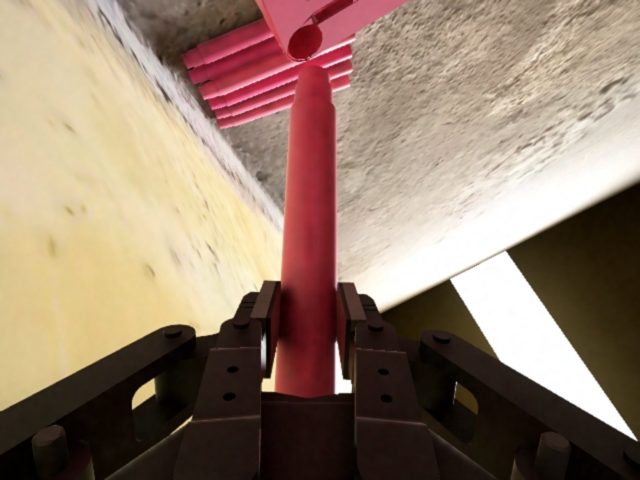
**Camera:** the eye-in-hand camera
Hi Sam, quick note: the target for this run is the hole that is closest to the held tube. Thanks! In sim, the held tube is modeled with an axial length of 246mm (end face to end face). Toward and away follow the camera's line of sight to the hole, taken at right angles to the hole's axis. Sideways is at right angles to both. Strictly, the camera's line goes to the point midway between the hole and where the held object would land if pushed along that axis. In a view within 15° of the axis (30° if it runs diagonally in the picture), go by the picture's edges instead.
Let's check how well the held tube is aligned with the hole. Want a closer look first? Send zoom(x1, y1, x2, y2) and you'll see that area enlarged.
zoom(240, 0, 480, 240)
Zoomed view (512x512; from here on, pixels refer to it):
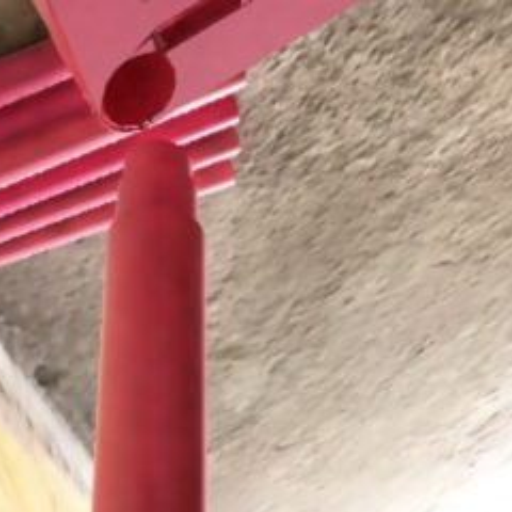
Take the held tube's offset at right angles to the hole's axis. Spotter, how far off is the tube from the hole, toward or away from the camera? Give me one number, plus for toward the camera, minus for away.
-3.2 mm
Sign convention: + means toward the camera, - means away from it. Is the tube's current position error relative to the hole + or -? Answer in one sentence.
The error is -.
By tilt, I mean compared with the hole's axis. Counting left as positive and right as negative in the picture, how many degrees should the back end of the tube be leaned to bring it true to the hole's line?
-23°
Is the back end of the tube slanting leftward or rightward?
It slants leftward.
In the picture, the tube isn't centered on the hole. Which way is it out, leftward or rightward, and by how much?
Leftward, 6.1 mm
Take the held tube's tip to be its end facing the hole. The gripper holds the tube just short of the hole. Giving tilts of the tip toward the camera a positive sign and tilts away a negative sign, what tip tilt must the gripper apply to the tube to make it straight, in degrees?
+11°
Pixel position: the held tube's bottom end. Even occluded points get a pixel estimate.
x=158, y=167
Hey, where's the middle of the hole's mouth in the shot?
x=139, y=91
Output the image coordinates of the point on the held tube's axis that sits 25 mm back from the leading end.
x=156, y=243
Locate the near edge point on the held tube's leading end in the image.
x=144, y=140
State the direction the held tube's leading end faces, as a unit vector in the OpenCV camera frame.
[0.01, -0.92, 0.39]
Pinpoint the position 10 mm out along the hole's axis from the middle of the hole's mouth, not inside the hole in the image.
x=155, y=116
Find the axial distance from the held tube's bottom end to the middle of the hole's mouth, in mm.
21.2
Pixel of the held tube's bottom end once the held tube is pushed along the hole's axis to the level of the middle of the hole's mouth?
x=125, y=113
